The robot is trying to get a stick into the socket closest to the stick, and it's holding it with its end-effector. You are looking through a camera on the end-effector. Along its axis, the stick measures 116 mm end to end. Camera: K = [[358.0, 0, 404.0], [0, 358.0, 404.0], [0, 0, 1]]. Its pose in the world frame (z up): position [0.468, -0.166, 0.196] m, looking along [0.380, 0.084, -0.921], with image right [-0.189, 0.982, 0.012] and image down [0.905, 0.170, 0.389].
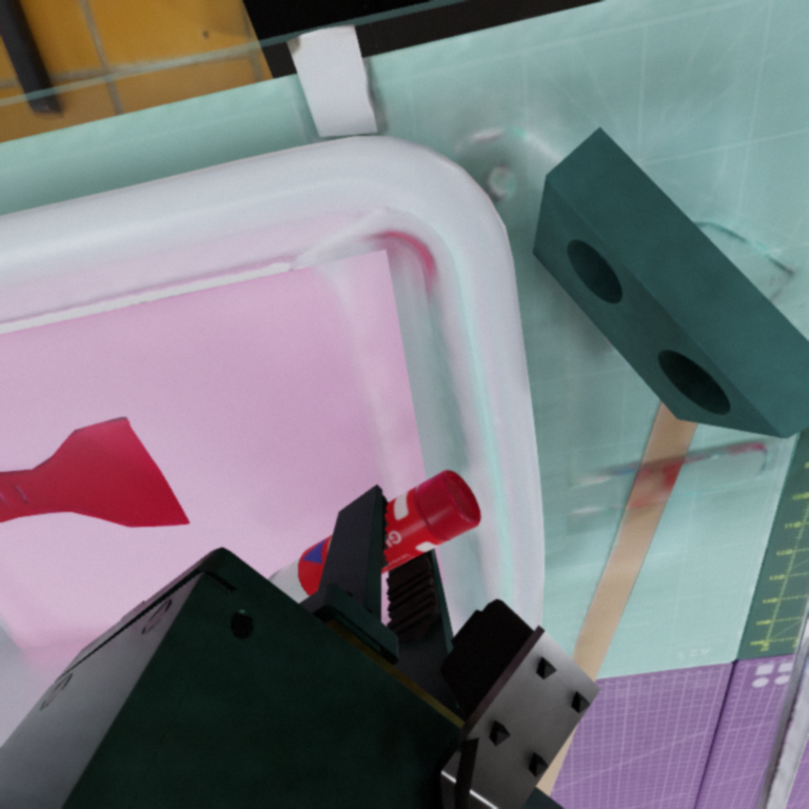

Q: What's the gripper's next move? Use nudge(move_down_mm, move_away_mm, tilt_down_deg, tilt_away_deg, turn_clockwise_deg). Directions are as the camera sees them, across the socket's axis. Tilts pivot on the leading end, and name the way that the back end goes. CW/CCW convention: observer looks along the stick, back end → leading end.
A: nudge(11.9, -1.0, 3, -4, 0)
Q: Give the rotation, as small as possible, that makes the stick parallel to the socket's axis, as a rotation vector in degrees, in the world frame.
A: [-3, -4, 0]
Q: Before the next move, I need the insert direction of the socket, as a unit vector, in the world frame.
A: [-0.79, 0.62, 0.00]
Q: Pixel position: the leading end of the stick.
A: (463, 495)
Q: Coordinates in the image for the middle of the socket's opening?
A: (691, 382)
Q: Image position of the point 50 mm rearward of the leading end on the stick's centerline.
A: (379, 547)
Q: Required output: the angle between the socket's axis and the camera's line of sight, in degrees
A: 72 degrees
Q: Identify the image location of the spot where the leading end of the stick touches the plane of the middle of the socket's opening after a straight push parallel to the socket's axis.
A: (665, 357)
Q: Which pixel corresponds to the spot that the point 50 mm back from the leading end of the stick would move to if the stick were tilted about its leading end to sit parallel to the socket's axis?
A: (378, 553)
